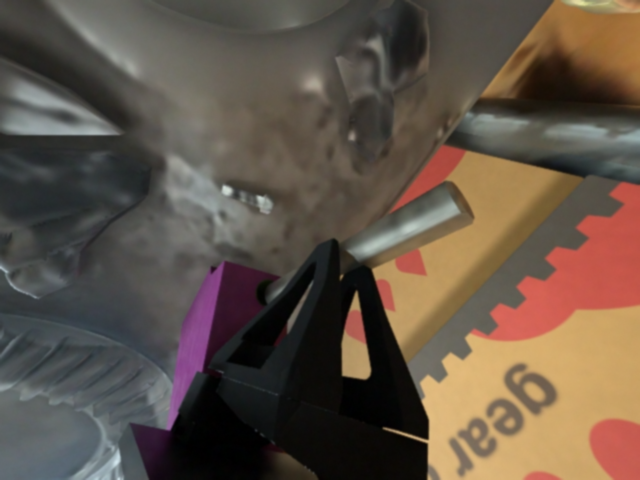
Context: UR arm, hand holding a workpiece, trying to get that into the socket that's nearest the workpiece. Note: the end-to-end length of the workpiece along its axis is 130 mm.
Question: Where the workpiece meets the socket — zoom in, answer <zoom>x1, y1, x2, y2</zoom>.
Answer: <zoom>220, 250, 320, 350</zoom>
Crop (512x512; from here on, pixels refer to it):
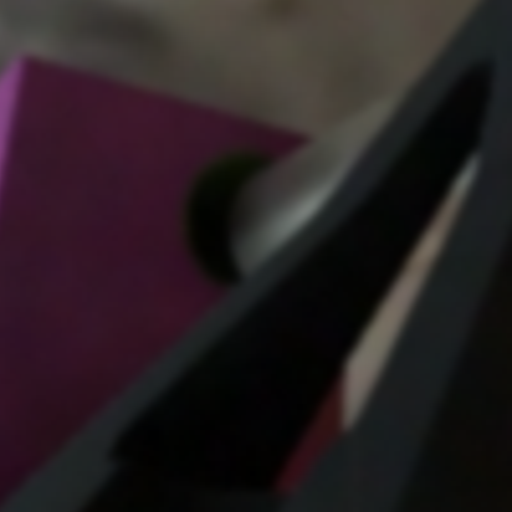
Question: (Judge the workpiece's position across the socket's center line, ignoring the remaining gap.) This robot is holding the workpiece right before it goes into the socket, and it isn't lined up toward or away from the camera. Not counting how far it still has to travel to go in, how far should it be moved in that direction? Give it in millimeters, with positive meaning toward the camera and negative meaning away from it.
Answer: +2.1 mm
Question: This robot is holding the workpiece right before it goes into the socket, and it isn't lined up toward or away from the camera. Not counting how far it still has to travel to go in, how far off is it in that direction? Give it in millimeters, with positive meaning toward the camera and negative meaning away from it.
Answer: -2.1 mm
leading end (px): (286, 240)
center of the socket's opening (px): (256, 226)
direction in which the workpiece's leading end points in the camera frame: [-0.67, 0.43, 0.60]
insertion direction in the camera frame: [-0.63, 0.46, 0.63]
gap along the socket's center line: 1.5 mm
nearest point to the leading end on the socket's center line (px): (261, 222)
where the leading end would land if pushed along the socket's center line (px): (281, 243)
